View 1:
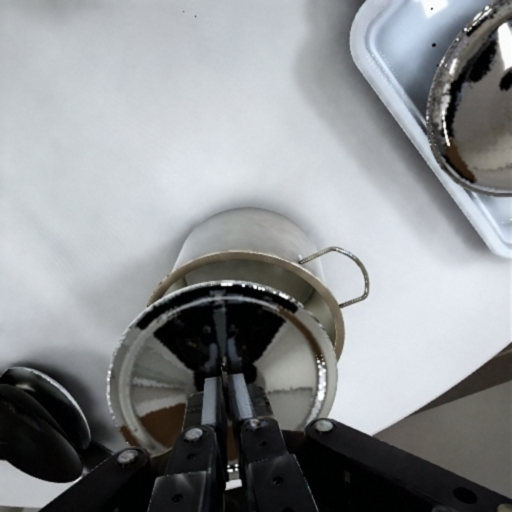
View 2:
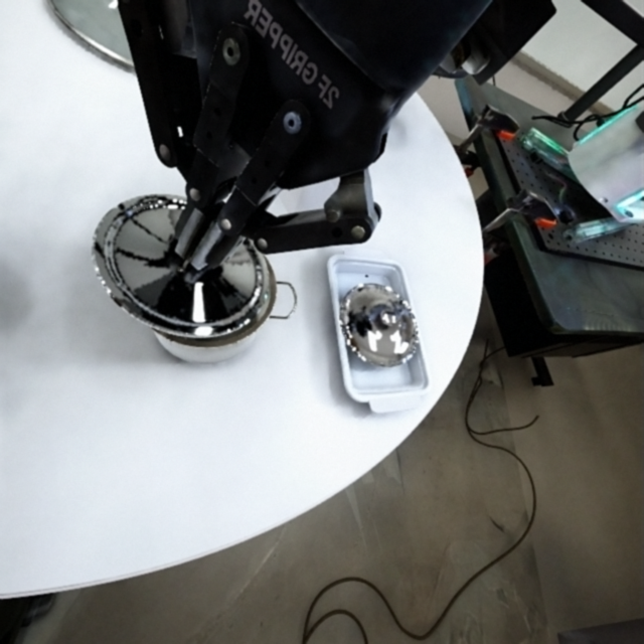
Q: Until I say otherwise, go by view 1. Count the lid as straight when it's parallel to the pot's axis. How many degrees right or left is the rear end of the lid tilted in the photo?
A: 7.4° right.
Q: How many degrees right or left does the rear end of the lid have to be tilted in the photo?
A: 7.4° left.
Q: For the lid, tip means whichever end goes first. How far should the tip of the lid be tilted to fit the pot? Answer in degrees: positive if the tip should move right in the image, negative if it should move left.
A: +7.4°
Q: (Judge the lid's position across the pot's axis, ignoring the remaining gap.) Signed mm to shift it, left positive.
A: -5.6 mm
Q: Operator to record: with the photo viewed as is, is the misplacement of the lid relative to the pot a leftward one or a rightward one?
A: Leftward
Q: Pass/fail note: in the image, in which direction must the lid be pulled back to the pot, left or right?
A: Right
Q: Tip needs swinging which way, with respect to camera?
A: Toward the camera.
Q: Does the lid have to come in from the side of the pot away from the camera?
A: Yes
